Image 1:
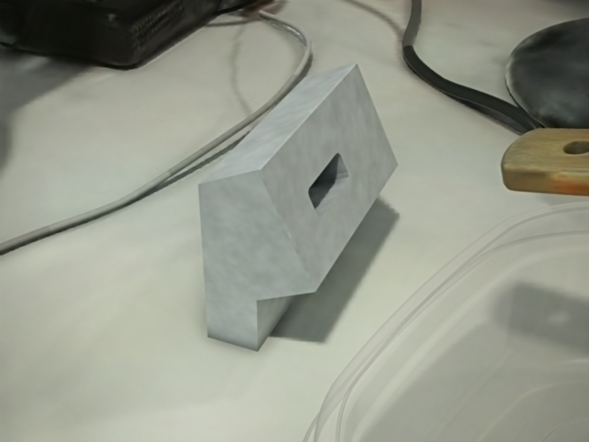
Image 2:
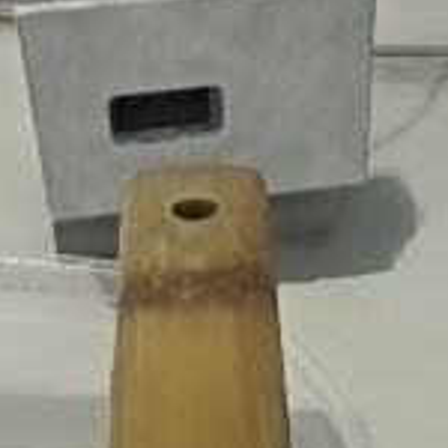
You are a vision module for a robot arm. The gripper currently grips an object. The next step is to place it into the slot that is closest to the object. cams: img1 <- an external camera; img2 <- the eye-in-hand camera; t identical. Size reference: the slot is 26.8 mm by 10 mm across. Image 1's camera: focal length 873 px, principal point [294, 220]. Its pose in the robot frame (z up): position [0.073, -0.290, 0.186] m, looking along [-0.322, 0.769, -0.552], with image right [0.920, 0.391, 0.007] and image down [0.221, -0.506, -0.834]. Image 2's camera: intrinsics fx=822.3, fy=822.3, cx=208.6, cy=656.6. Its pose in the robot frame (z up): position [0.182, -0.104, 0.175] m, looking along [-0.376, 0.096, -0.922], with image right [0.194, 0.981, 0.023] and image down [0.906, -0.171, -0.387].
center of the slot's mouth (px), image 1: [329, 184]
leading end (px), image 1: [508, 157]
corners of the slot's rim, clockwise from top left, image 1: [338, 150], [350, 177], [319, 219], [306, 191]
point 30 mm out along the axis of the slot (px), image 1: [417, 165]
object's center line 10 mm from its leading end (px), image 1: [544, 159]
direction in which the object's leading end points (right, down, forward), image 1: [-0.81, -0.10, 0.58]
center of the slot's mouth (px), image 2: [166, 116]
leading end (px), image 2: [194, 182]
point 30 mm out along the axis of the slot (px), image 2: [188, 140]
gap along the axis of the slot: 57 mm
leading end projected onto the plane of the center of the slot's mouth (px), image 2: [152, 128]
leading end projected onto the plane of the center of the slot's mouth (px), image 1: [327, 195]
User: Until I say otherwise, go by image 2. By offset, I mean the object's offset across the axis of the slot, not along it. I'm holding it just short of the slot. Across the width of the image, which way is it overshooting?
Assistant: To the left.
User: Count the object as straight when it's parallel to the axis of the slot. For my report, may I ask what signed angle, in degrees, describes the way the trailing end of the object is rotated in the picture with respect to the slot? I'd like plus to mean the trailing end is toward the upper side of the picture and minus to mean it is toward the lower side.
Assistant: -12°
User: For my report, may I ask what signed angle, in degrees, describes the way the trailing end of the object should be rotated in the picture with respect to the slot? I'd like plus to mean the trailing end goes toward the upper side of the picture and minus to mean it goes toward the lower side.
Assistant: +12°
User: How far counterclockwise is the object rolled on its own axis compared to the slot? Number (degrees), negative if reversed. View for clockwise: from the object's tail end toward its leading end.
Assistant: -1
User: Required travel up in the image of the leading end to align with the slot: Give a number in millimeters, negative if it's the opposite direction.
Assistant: 2
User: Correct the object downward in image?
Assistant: No
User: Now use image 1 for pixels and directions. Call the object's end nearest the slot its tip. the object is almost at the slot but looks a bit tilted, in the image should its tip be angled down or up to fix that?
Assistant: its tip should be angled down.
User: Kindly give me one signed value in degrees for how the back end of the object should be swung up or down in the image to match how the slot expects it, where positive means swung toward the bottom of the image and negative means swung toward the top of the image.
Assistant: -14°
